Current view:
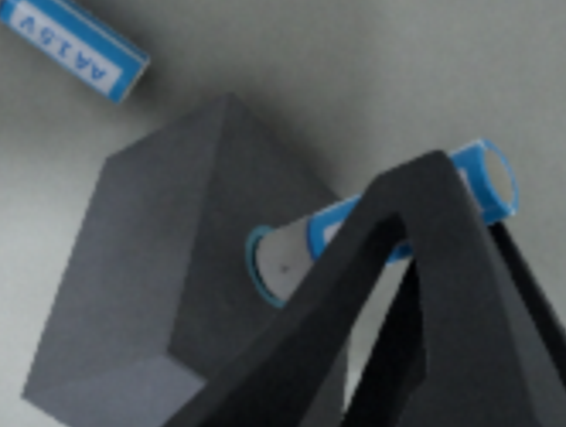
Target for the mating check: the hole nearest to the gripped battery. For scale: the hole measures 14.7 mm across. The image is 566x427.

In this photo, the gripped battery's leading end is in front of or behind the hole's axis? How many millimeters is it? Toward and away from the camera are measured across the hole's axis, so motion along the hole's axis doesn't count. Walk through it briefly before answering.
Leading end at (274,269), hole at (274,267)
Gap along the axis ≈ 6.1 mm
Pushed straight in, it lands at (250,279)
Its miss has a component of 26.6 px toward the viewer
Scale that way ≈ 2.83 px/mm
Offset = 26.6 / 2.83 = 9.4 mm
=> 9.4 mm in front
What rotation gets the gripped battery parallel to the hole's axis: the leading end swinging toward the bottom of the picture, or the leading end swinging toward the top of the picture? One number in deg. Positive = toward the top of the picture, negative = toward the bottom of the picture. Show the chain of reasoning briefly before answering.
Leading end at (274,269)
50 mm back along its center line: (499,175)
If it were straight, that would be at (502,177)
The difference has a component of 2.5 px toward the top of the picture
At about 5.91 px/mm, that's 2.5 / 5.91 = 0.4 mm
Its rear end leans asin(0.4 / 50) = 0° that way
=> 0
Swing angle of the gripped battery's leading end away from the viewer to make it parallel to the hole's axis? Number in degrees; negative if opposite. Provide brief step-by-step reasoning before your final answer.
If it were straight, the gripped battery would be seen about 56° from end-on
It's seen about 54° from end-on
Its rear end leans 56 - 54 = 2° toward the viewer, so its leading end points away from the viewer
=> -2
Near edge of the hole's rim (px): (255,274)
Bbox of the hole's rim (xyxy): [251, 233, 296, 300]
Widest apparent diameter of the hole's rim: 70 px
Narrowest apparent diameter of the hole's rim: 40 px
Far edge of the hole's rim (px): (292,260)
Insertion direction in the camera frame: [-0.77, 0.42, 0.47]
